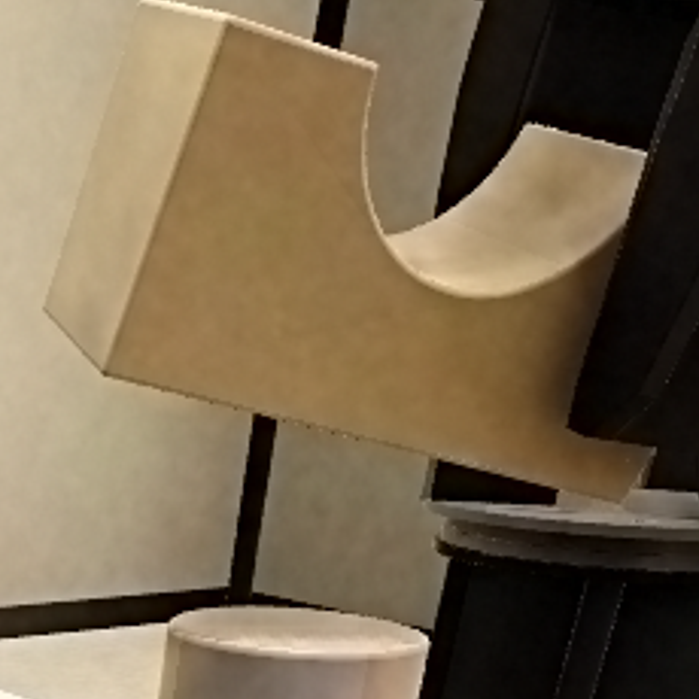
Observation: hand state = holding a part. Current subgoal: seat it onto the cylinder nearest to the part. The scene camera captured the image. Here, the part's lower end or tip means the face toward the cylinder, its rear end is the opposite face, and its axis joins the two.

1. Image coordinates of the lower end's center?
(324, 405)
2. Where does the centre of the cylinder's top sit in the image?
(296, 624)
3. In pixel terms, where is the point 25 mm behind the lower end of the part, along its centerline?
(440, 144)
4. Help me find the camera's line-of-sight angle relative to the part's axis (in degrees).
82°
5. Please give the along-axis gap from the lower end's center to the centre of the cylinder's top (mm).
23 mm
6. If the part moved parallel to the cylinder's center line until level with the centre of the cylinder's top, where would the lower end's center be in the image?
(286, 620)
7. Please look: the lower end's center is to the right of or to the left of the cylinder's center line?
Left
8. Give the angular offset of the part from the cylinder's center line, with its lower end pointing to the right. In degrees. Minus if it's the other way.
-15
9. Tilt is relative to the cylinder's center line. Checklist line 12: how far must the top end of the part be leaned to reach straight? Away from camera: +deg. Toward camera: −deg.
7°
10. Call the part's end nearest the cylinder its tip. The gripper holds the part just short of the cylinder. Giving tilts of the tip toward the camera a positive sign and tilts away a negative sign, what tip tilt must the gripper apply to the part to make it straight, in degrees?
+7°
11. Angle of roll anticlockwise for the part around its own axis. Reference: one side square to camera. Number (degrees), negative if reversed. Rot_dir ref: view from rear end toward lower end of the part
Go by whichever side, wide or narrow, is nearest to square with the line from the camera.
+27
